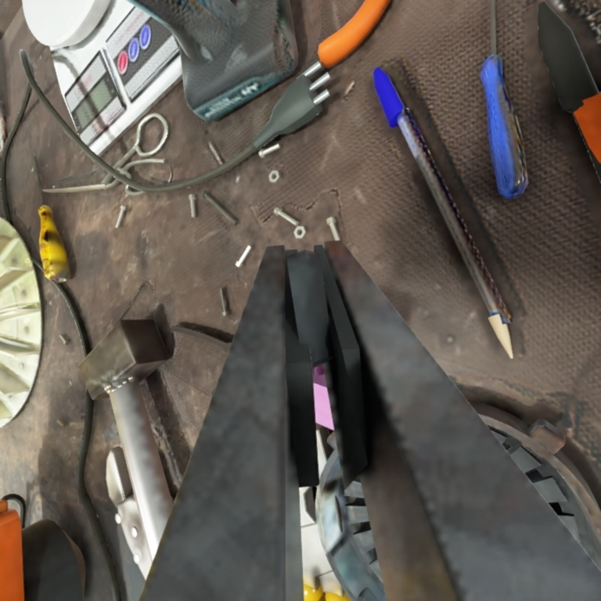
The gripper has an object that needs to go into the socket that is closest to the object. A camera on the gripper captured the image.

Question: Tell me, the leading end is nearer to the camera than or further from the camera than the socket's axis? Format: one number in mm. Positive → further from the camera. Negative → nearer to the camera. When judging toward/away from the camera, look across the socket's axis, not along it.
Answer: -2.7
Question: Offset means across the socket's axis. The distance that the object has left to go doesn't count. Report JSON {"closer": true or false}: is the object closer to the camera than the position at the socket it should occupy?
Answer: {"closer": true}
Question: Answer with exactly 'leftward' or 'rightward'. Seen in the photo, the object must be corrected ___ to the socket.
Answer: rightward
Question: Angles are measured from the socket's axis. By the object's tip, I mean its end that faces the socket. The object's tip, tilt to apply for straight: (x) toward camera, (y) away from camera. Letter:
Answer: x
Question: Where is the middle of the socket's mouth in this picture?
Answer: (321, 368)
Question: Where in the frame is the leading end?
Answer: (312, 373)
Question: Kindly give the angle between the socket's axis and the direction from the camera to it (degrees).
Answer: 41.3
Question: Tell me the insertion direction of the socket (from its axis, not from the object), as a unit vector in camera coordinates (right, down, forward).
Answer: [0.08, 0.81, 0.59]
